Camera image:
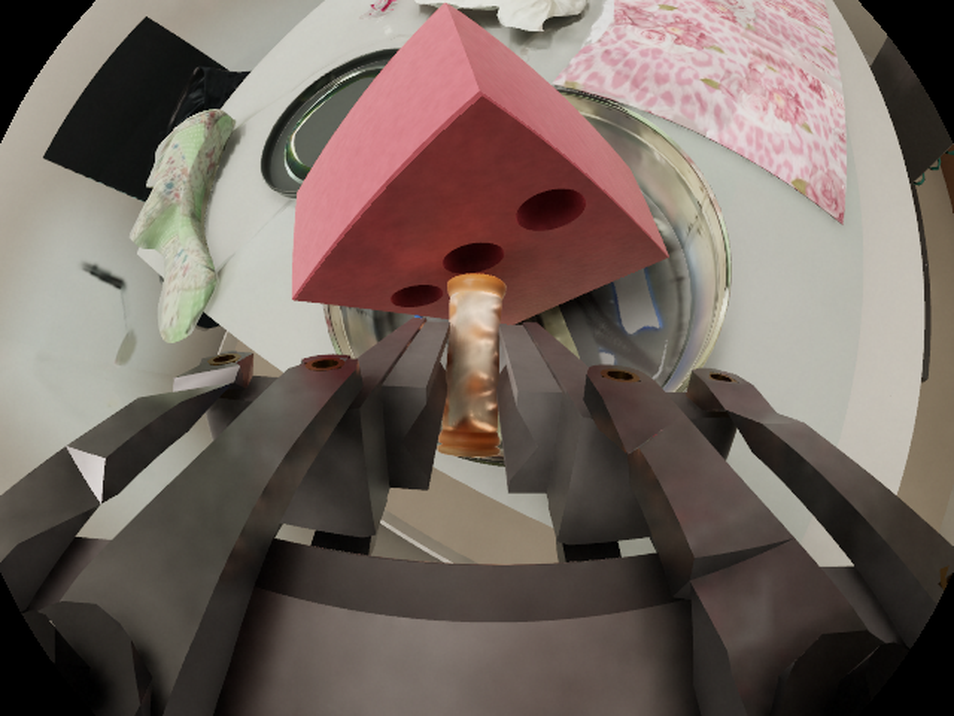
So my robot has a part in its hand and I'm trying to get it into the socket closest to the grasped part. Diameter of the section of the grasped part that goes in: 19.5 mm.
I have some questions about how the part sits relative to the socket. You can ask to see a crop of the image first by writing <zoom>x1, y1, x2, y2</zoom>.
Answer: <zoom>340, 210, 650, 520</zoom>
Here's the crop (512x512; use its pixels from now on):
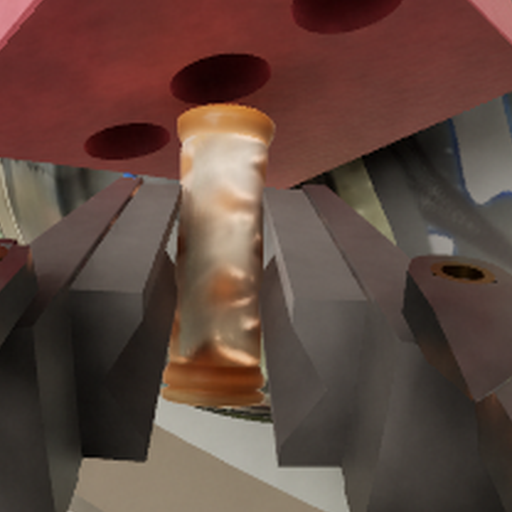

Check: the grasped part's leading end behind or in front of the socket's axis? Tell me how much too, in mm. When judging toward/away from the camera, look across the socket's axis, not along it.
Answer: behind, 6.5 mm

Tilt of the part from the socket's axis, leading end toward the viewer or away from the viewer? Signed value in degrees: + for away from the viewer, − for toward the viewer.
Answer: -3

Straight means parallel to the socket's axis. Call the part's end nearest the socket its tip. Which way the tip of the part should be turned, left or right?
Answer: It should be turned to the left.

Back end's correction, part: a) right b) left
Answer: a

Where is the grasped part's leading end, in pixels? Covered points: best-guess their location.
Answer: [226, 121]

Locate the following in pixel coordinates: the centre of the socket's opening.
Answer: [220, 80]

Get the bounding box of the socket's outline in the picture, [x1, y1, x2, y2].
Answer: [169, 53, 271, 104]

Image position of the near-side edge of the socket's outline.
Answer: [215, 55]

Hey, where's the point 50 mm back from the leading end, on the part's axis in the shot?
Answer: [214, 373]

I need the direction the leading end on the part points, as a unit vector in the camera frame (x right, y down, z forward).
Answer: [0.05, -0.99, 0.15]

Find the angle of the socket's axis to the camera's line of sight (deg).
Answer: 62 deg

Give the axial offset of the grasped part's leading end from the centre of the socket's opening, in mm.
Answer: 6.0 mm

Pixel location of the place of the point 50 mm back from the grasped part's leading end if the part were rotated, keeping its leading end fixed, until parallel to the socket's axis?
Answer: [274, 370]

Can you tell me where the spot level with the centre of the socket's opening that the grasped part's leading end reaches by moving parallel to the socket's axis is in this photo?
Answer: [220, 95]
